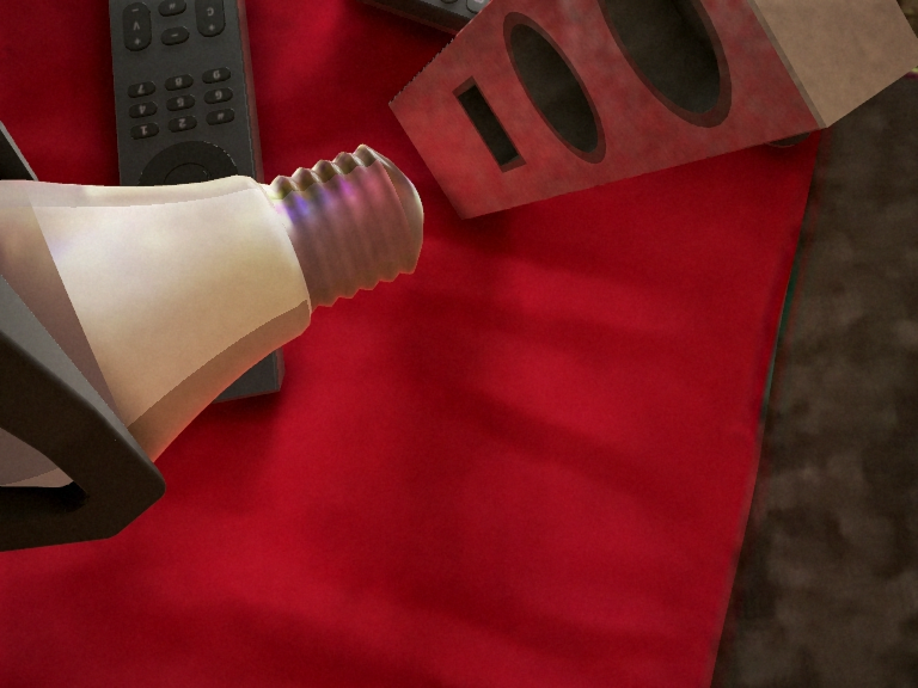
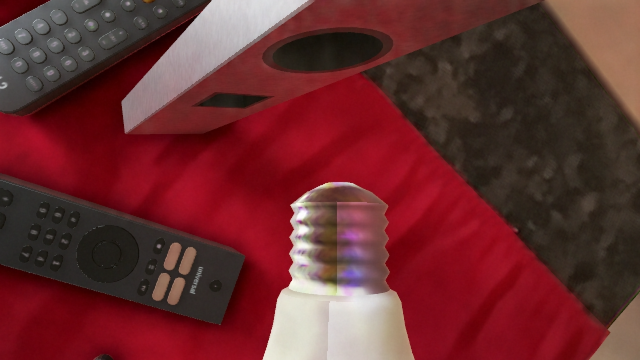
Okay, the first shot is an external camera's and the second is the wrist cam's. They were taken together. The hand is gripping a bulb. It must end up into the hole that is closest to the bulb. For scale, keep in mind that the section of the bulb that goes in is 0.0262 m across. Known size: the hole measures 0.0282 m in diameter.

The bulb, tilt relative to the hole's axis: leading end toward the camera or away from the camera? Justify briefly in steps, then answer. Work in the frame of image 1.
If it were straight, the bulb would be seen about 80° from end-on
It's seen about 75° from end-on
Its back end leans 80 - 75 = 5° toward the camera, so its leading end points away from the camera
So: away
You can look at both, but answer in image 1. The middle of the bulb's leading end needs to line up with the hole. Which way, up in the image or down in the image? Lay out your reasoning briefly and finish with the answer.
Leading end at (414, 198), hole at (553, 89)
Gap along the axis ≈ 33.8 mm
Pushed straight in, it lands at (556, 106)
Its miss has a component of 15.7 px down in the image
Scale that way ≈ 5.18 px/mm
Offset = 15.7 / 5.18 = 3.0 mm
So: up
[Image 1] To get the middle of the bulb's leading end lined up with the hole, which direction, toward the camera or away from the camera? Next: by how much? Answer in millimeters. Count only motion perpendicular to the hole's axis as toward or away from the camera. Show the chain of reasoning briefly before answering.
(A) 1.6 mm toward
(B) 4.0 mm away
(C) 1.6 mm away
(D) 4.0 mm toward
Image 1: leading end at (414, 198), hole at (553, 89)
Image 2: leading end at (339, 184), hole at (327, 54)
Let g be the gap along the axis, d the offset away from image 1's camera, and s the offset downward in image 1
s ≈ 3.0 mm
In image 1 it looks 33.3 mm out along the axis: 0.95 g + 0.31 d = 33.3
In image 2 it looks -0.3 mm across the axis (right is positive): -0.65 d + 0.76 s = -0.3
Solving: g = 33.8 mm, d = 4.0 mm
So: D
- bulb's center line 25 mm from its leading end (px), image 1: (293, 245)
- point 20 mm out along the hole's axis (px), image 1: (468, 144)
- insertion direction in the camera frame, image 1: [0.82, -0.56, 0.14]
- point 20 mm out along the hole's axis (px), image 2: (335, 132)
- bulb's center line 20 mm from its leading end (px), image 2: (338, 259)
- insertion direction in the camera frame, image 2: [-0.10, -0.99, -0.02]
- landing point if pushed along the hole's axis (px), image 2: (327, 60)
